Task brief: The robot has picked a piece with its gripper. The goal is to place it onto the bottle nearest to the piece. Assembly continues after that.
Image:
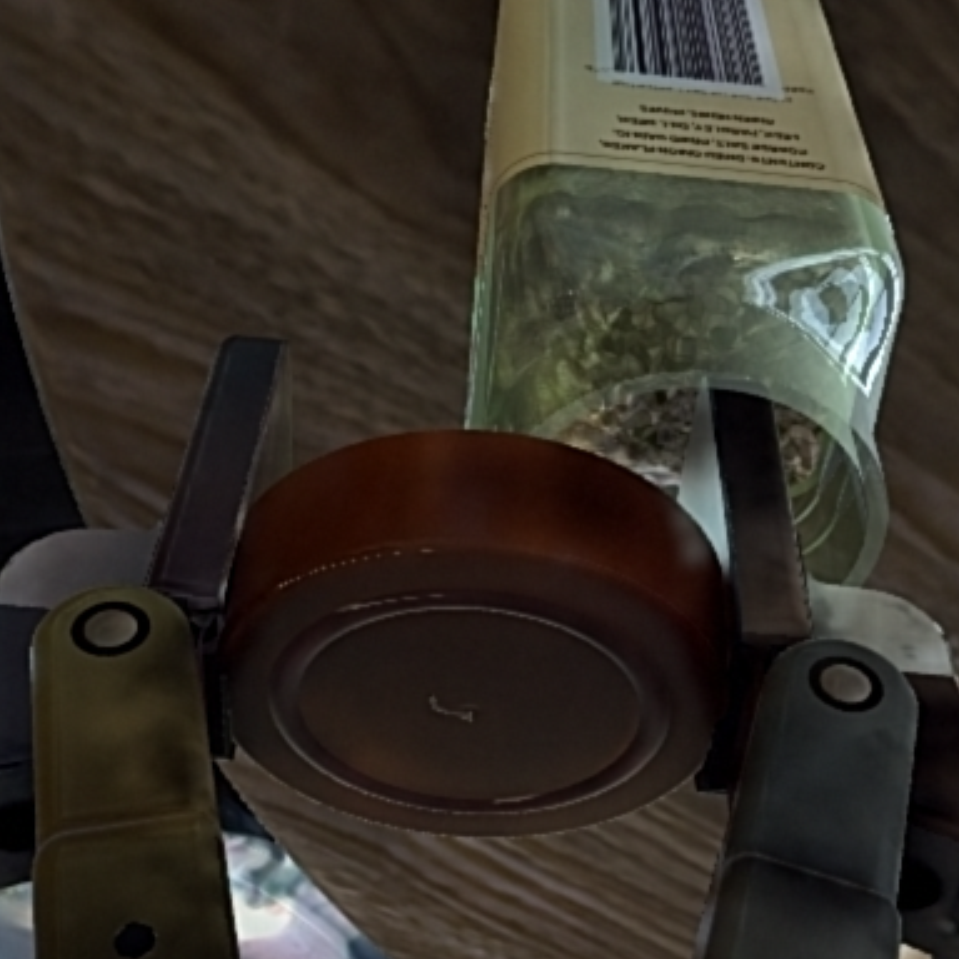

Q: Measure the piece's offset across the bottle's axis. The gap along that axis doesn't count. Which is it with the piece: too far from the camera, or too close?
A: Too close to the camera, 2 mm.
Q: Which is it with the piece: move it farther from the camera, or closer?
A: Move it farther from the camera, 2 mm.
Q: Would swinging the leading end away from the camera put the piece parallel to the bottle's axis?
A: Yes
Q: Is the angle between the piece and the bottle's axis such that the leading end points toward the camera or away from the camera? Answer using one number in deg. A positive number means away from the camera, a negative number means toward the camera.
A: -8
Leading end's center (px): [476, 597]
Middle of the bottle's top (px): [686, 529]
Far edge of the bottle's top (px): [682, 667]
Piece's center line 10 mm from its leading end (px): [471, 690]
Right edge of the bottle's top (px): [890, 526]
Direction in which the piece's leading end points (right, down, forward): [0.03, -0.72, 0.70]
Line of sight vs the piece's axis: 53 degrees
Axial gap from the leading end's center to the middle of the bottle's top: 11 mm
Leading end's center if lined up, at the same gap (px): [694, 608]
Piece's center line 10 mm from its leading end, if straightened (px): [472, 681]
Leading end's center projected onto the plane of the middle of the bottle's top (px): [481, 518]
